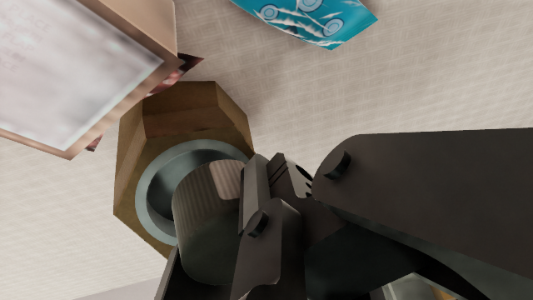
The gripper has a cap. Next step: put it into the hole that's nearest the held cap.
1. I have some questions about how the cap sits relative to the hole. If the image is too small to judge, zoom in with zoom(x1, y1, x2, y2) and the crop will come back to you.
zoom(90, 60, 310, 280)
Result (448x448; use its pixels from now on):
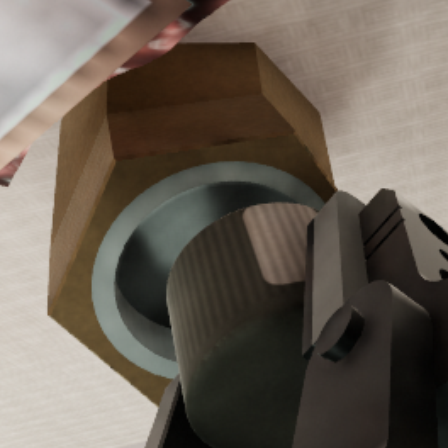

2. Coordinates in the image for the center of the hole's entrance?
(225, 278)

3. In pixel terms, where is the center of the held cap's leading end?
(263, 278)

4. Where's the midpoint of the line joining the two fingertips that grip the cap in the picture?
(303, 345)

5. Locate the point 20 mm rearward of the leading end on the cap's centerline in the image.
(295, 372)

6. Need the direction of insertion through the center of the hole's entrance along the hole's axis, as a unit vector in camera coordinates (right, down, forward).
[-0.36, -0.38, 0.85]

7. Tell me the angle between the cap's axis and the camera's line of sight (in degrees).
43 deg

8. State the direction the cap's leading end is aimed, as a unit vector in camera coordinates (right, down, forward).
[-0.33, -0.55, 0.77]

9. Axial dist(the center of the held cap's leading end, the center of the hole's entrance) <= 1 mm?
no

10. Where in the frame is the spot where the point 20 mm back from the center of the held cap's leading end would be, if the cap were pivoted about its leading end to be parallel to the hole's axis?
(299, 350)

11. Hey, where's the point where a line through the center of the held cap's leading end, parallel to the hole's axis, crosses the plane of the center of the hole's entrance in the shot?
(253, 257)

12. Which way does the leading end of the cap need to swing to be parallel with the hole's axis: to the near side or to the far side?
far side

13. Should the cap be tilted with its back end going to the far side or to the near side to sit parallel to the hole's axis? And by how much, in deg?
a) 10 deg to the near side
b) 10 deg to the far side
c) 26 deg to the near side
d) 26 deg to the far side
a

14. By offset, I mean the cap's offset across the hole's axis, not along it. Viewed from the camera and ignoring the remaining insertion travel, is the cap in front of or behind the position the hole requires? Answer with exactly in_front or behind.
in_front

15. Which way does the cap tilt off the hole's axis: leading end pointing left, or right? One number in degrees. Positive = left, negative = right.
-4

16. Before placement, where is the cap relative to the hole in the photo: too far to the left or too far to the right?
It's too far to the right.
